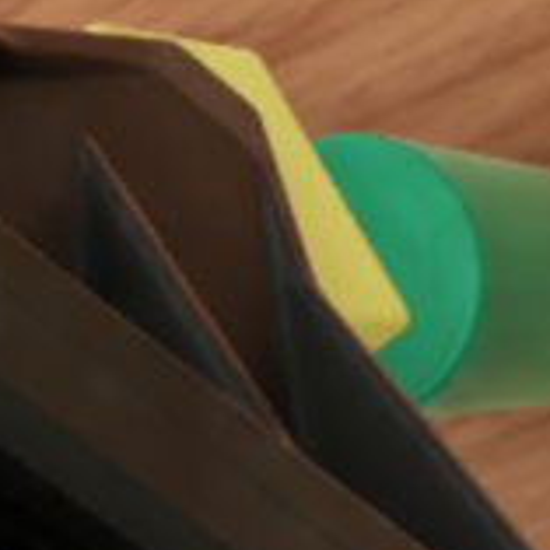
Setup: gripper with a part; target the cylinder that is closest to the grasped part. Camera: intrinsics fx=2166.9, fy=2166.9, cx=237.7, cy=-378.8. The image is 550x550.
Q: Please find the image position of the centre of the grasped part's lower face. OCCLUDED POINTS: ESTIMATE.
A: (226, 266)

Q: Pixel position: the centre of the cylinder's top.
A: (346, 275)

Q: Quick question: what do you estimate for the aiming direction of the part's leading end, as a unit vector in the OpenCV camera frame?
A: [0.51, 0.24, 0.83]

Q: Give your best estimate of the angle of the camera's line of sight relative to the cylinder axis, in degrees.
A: 22.6

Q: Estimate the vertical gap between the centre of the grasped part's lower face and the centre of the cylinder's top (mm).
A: 23

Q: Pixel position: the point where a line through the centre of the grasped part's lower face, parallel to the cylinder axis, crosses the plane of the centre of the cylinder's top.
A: (320, 269)

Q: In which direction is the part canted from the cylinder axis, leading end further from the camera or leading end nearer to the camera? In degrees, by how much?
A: 5.4 degrees nearer

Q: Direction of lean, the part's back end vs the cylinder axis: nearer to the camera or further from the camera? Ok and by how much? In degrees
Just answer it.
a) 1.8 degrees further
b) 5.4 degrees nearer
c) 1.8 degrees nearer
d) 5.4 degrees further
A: d

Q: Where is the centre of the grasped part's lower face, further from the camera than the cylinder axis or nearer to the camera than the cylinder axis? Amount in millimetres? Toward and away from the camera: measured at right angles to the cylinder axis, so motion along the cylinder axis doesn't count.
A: 3 mm further

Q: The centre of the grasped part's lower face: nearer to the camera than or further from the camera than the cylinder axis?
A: further

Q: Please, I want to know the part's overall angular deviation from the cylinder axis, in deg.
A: 5.6

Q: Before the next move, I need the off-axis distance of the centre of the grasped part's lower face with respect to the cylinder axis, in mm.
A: 3
